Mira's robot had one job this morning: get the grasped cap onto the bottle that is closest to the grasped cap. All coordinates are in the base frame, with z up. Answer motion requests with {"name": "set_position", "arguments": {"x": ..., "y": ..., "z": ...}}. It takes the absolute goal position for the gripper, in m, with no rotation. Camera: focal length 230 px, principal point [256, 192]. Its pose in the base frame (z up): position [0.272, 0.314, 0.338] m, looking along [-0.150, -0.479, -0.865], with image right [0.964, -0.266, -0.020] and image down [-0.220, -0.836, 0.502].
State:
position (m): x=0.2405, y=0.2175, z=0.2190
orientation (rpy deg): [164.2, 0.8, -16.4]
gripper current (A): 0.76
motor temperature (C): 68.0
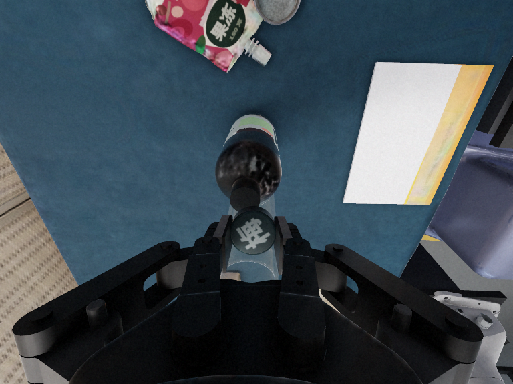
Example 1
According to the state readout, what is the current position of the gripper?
x=0.2405, y=0.2175, z=0.2190
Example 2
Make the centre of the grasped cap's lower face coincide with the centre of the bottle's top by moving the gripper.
{"name": "set_position", "arguments": {"x": 0.2343, "y": 0.2232, "z": 0.1915}}
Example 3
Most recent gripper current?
0.76 A
